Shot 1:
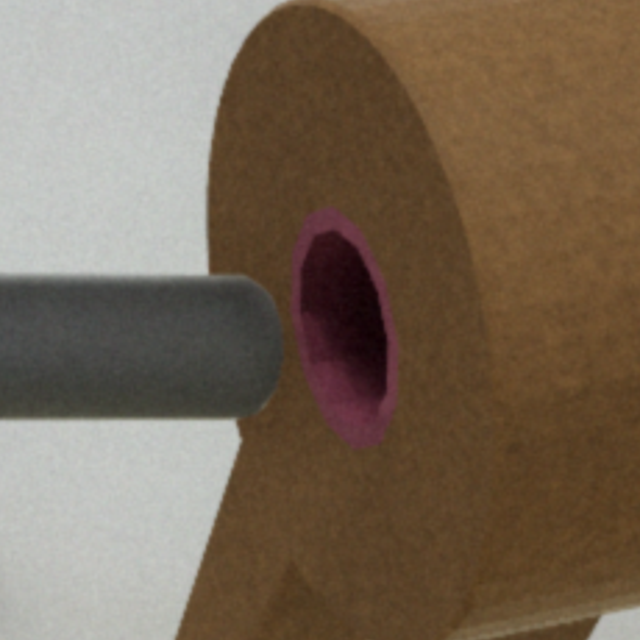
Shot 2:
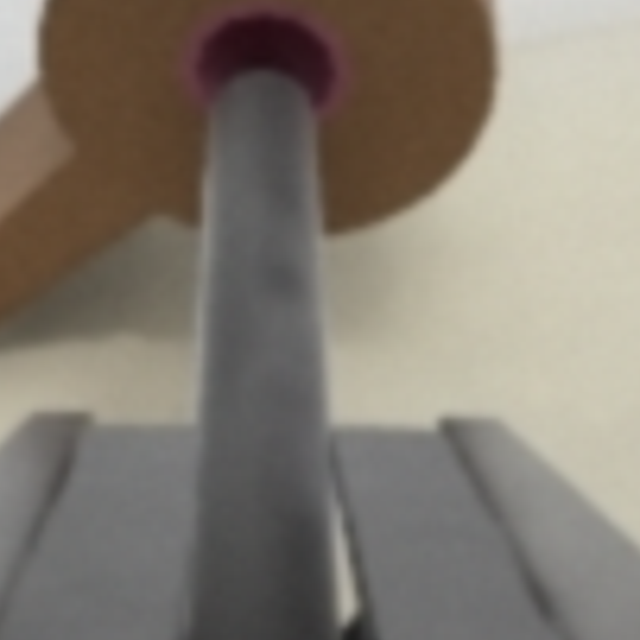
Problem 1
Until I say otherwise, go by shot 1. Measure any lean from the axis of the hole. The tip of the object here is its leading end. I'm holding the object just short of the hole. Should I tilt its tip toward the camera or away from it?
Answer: Toward the camera.
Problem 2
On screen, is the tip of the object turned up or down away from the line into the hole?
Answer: down
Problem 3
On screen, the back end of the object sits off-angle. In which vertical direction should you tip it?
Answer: Down
